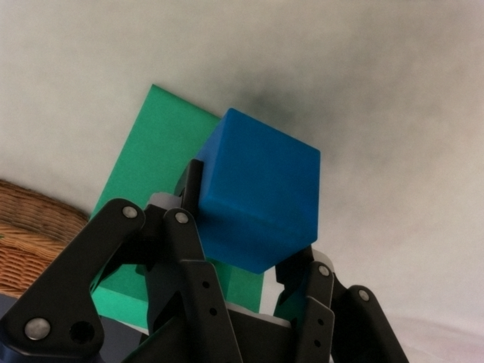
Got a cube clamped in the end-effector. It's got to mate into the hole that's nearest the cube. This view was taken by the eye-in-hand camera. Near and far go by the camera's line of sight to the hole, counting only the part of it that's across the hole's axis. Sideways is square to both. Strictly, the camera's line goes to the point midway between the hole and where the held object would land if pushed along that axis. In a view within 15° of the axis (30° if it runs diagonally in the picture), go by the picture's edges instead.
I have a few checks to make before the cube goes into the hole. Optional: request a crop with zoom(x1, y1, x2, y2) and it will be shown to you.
zoom(90, 140, 310, 360)
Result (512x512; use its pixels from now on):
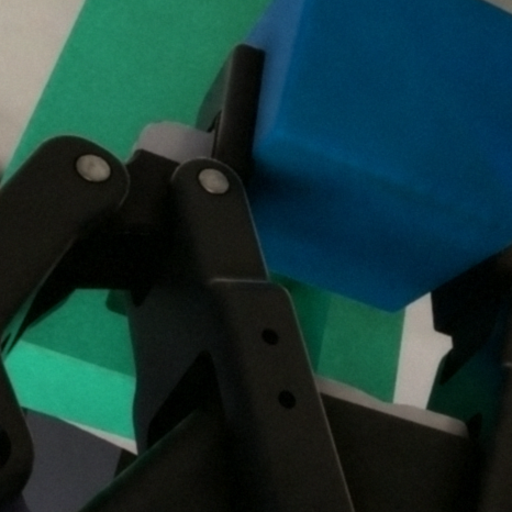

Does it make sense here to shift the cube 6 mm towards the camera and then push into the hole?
Yes. It's already straight, so go ahead.

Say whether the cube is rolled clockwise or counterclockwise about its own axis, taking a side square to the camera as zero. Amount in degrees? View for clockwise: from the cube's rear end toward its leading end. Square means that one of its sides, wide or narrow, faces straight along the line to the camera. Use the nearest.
counterclockwise, 29.8°
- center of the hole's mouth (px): (239,245)
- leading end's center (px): (311,179)
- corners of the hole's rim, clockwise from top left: (169,117), (350,194), (314,382), (103,308)
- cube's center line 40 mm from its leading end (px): (399,95)
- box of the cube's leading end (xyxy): [179, 51, 418, 317]
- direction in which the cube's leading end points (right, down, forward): [-0.46, 0.47, 0.76]
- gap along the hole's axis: 32 mm
